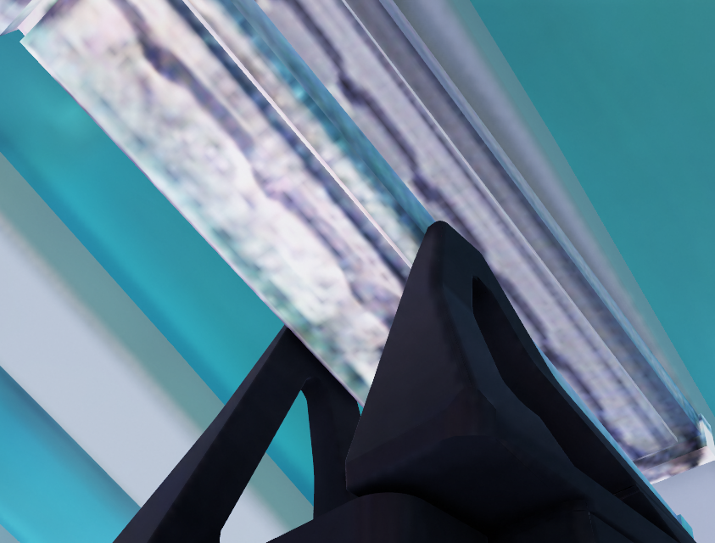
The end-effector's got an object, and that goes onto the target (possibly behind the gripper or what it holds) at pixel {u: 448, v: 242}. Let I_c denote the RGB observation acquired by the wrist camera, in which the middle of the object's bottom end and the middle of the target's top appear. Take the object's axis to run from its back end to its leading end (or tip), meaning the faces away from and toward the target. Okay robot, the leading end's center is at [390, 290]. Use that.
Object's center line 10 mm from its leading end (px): [381, 315]
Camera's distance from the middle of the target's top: 20.5 cm
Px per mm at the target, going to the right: 4.0
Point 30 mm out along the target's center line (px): [429, 307]
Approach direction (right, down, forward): [0.17, -0.50, 0.85]
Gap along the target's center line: 28.9 mm
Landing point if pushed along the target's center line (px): [413, 230]
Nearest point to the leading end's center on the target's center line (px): [430, 305]
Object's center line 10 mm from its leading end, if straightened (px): [381, 316]

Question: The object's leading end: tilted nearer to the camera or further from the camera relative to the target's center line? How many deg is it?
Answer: 1.3° further

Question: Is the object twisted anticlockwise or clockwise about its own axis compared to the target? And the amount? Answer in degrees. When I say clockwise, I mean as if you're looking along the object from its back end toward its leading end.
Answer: 1.3° anticlockwise

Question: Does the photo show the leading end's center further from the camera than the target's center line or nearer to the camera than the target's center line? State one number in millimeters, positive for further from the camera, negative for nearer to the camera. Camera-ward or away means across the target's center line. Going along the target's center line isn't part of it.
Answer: -0.2
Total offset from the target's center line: 9.3 mm
